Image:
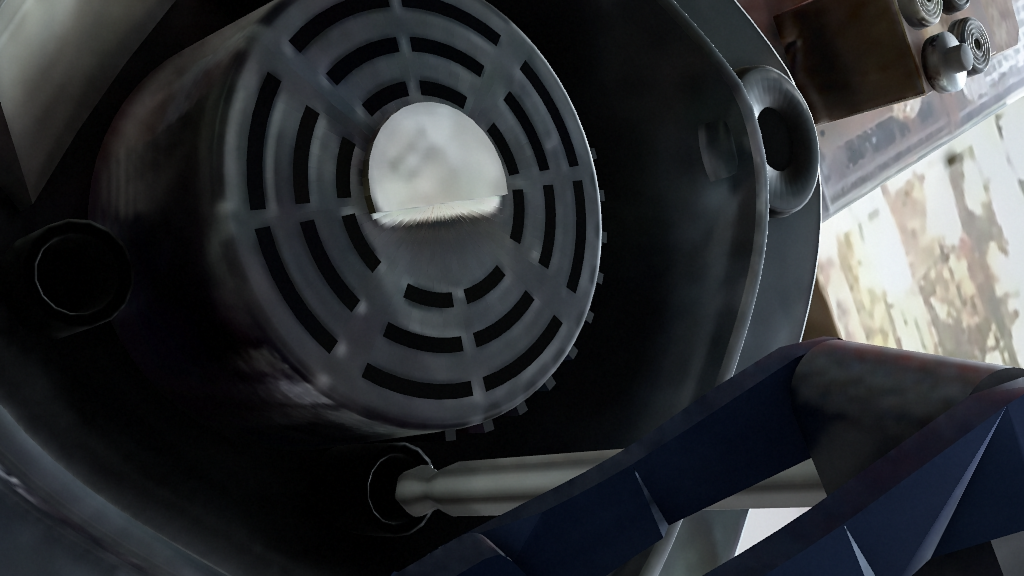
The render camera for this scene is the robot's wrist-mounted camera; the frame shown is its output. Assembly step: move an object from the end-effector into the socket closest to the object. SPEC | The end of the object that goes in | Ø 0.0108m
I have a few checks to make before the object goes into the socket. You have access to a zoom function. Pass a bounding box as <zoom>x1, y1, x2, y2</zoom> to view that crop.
<zoom>310, 326, 560, 576</zoom>
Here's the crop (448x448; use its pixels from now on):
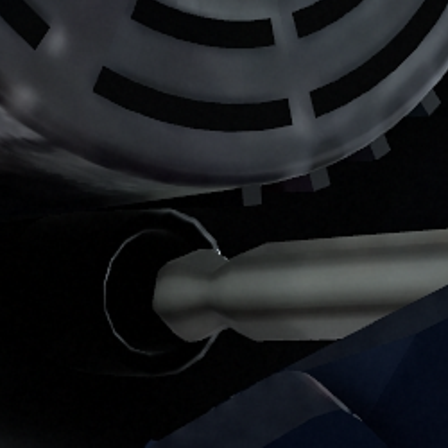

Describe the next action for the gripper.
Tilt the object's rear end 2.7 deg down in the image and 4.3 deg toward the camera, pivoting on its leading end. Then guide it straight in.

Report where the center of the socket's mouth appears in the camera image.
[160, 292]

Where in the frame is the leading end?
[173, 296]

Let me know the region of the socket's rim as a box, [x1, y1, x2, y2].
[107, 228, 212, 356]

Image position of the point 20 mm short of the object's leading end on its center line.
[285, 290]

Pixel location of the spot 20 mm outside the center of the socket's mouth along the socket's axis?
[260, 294]

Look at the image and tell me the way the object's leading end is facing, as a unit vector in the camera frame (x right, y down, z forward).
[-0.69, 0.16, 0.70]

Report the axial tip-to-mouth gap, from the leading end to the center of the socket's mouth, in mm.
3 mm

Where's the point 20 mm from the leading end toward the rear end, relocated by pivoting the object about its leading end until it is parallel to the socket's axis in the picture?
[274, 298]

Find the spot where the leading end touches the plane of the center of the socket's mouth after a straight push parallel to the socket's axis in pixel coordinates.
[159, 295]
